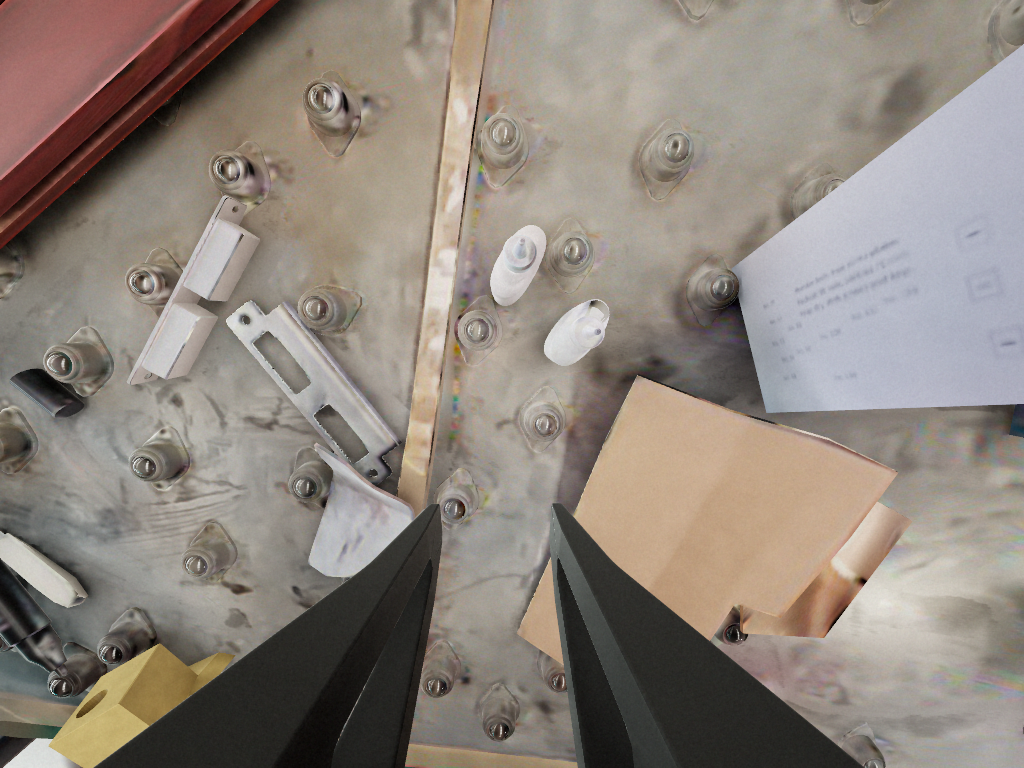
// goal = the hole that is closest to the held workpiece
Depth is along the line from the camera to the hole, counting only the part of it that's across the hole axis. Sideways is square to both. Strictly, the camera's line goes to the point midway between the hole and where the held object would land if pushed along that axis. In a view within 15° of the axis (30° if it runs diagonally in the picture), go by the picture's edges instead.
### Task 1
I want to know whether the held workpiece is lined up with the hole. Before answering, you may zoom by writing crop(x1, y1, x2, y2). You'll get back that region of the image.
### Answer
crop(0, 568, 200, 768)
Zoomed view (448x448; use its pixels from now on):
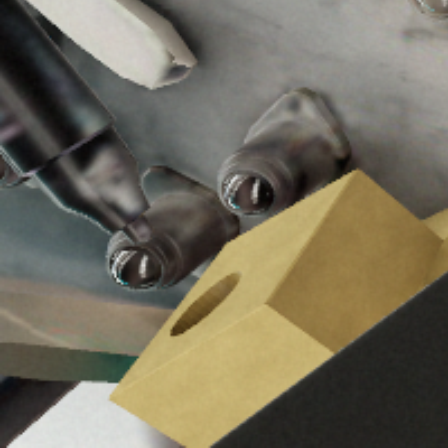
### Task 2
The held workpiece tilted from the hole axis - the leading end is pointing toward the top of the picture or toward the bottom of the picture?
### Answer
Down
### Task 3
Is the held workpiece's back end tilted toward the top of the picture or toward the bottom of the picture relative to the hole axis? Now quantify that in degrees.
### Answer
9 deg up
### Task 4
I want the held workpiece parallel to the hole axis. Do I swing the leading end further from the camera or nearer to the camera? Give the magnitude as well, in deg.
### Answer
13 deg further
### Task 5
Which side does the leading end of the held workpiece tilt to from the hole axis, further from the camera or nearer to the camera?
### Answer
Nearer
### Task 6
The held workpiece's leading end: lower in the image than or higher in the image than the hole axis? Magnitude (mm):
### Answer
2.3 mm higher
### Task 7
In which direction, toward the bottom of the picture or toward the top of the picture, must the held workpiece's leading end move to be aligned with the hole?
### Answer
Down
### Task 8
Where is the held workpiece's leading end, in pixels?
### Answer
x=147, y=241
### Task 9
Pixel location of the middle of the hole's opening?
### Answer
x=207, y=302
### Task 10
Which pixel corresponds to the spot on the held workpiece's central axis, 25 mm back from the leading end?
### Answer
x=84, y=164
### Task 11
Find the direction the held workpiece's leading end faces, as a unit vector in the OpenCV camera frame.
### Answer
[0.51, 0.86, 0.10]
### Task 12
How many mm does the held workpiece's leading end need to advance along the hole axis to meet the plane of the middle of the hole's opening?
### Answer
22.9 mm
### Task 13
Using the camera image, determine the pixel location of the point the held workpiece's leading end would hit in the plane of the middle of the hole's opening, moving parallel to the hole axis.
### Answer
x=217, y=291
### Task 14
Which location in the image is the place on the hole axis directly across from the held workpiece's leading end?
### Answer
x=135, y=252
